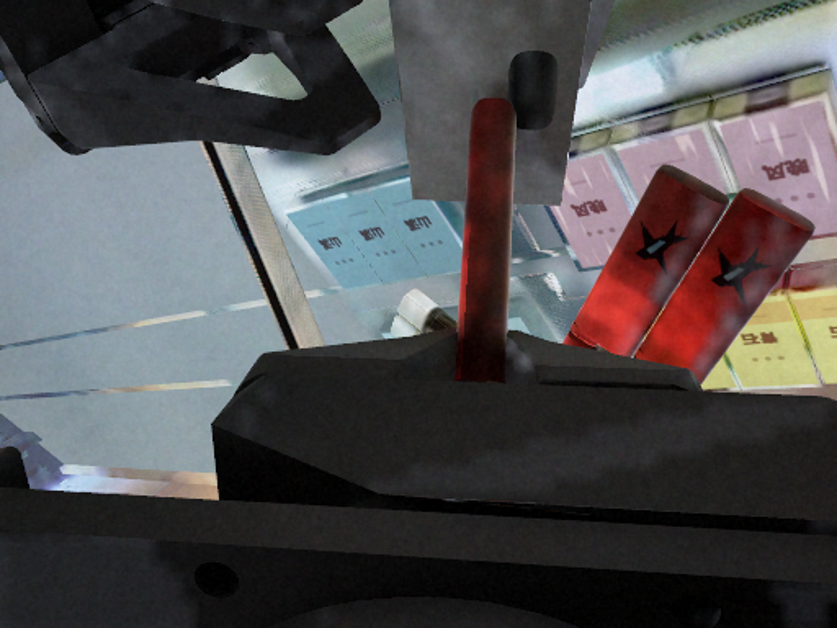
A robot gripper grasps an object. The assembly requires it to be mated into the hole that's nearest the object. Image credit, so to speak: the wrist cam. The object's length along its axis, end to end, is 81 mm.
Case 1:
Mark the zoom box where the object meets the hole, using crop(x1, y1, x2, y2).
crop(310, 0, 760, 450)
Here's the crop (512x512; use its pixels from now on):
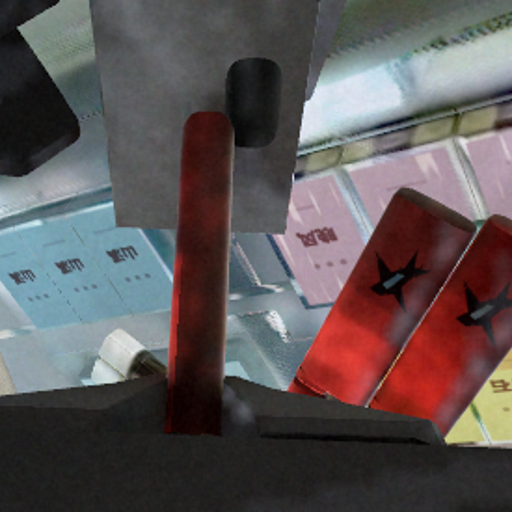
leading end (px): (208,142)
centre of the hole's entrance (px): (252,105)
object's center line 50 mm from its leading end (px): (196,373)
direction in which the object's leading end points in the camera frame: [0.08, -0.94, 0.34]
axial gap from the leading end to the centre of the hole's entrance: 4.4 mm
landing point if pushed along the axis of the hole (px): (209,126)
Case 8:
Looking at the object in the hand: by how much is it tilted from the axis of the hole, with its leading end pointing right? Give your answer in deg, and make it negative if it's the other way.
-1
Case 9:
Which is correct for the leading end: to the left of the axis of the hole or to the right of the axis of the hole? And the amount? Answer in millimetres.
left, 8.3 mm
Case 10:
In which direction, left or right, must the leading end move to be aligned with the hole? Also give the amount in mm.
right, 8.3 mm
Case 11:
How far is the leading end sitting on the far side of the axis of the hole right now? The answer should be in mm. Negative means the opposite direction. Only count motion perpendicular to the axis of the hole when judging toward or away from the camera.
6.0
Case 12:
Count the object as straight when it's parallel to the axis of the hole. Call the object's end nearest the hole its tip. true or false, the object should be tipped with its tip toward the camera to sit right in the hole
false
